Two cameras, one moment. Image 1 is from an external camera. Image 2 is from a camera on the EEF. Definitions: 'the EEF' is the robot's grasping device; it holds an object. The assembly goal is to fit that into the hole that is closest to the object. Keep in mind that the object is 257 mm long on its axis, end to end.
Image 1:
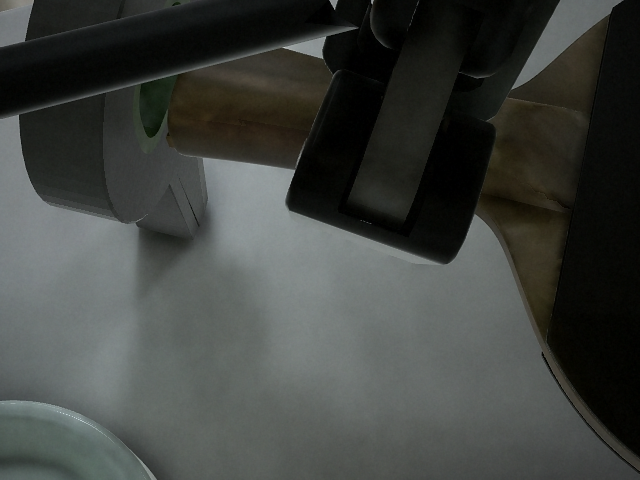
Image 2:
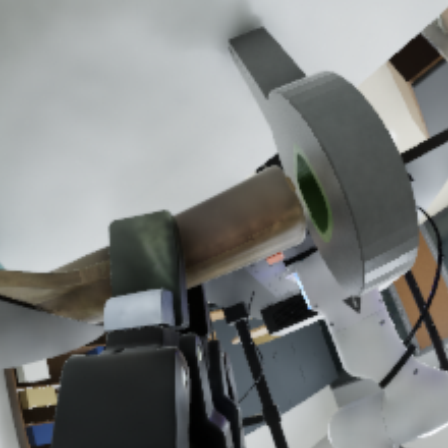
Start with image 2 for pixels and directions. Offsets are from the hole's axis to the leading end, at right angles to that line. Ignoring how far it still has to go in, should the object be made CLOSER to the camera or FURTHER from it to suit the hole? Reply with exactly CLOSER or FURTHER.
FURTHER

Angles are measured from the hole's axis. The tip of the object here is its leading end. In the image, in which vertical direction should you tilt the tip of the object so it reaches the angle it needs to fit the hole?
Down
